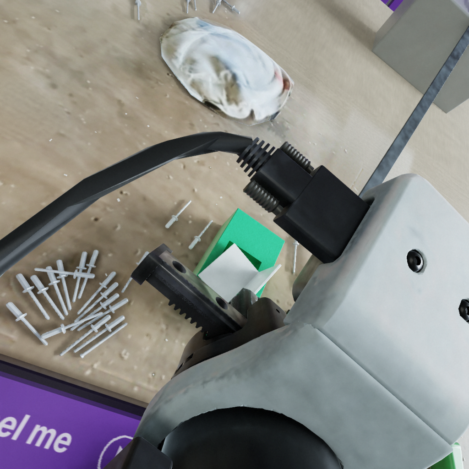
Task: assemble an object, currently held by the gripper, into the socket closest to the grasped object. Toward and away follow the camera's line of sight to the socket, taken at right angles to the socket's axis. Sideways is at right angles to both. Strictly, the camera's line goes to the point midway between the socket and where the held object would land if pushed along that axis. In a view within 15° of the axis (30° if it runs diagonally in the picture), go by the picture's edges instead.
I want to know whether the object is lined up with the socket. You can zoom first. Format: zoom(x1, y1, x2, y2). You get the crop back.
zoom(170, 220, 320, 370)
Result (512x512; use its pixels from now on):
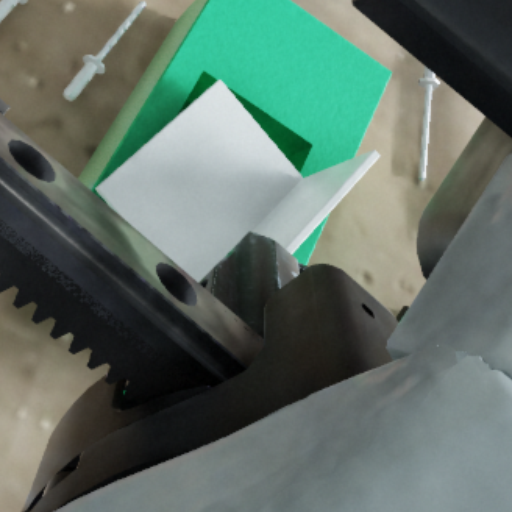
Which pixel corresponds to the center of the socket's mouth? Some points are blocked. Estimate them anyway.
(222, 176)
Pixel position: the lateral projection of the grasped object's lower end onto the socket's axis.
(229, 173)
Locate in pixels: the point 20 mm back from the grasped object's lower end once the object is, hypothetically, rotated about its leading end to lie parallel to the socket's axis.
(238, 168)
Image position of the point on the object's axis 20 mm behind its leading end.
(240, 169)
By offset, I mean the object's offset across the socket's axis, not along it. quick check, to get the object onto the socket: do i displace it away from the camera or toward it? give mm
away from the camera, 7.2 mm
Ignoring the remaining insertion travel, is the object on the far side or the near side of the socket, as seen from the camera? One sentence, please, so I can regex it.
It is on the near side.
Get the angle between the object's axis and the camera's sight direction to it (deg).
25.1
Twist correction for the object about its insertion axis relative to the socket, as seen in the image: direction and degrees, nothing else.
counterclockwise 16.8°
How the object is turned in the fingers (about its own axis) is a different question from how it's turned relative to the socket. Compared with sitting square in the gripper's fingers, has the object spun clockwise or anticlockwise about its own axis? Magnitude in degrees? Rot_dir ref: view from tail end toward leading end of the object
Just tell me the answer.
9.6° clockwise
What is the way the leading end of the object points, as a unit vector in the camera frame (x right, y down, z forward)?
[-0.40, 0.32, 0.86]
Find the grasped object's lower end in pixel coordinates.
(205, 186)
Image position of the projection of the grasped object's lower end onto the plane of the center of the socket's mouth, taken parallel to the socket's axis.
(198, 190)
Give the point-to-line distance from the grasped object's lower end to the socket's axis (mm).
7.2
